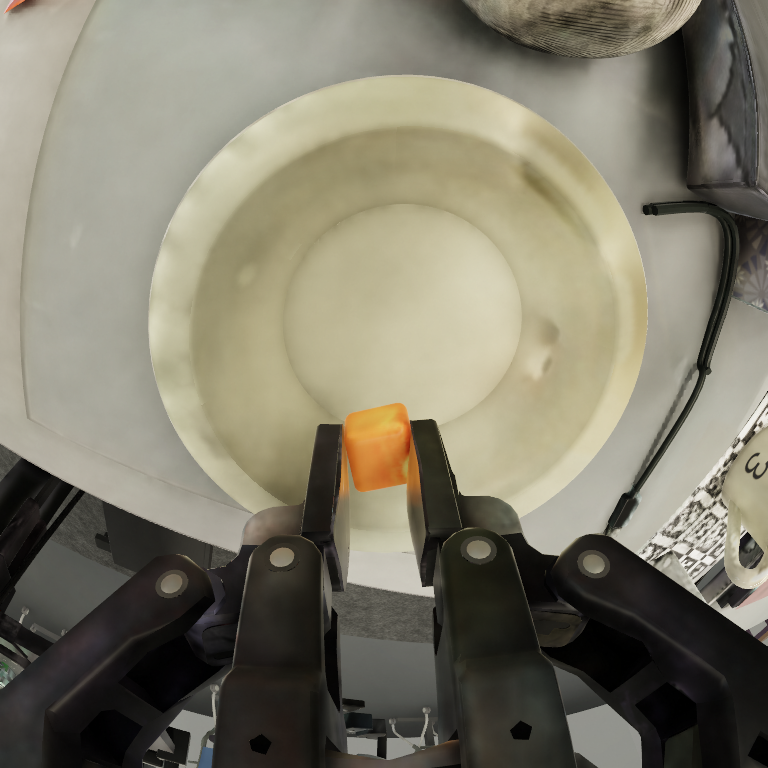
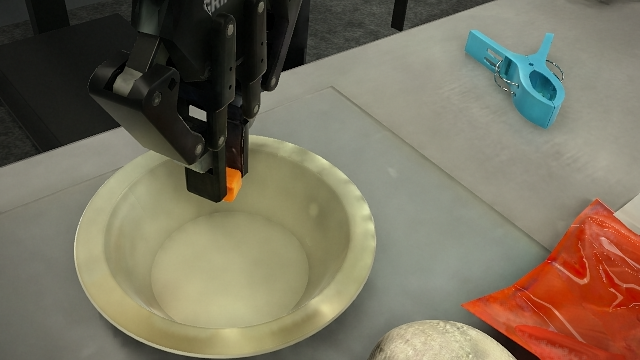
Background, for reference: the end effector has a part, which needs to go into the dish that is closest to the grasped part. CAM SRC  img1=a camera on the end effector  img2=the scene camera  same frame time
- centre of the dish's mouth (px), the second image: (229, 225)
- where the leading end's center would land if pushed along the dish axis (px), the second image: (221, 202)
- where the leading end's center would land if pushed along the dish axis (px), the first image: (377, 416)
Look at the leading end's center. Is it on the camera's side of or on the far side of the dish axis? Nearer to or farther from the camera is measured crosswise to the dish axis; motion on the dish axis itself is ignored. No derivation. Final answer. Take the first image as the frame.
far side
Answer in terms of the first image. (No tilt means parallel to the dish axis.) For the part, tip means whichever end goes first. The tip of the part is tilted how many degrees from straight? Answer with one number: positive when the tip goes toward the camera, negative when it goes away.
+6°
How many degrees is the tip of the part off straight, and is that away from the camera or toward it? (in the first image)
6°, toward the camera
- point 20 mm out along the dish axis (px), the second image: (228, 198)
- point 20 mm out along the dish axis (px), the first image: (433, 411)
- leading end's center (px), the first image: (379, 434)
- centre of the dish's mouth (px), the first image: (420, 374)
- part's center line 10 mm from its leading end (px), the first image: (381, 459)
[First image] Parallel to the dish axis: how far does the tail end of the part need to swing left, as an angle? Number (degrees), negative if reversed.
-2
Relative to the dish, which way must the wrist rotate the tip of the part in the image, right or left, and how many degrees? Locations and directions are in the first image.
Left, 2 degrees
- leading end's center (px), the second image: (220, 191)
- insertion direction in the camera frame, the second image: [-0.08, 0.73, 0.68]
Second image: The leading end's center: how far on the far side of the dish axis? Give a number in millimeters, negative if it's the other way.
+17
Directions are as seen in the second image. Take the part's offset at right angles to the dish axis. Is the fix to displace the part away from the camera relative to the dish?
No
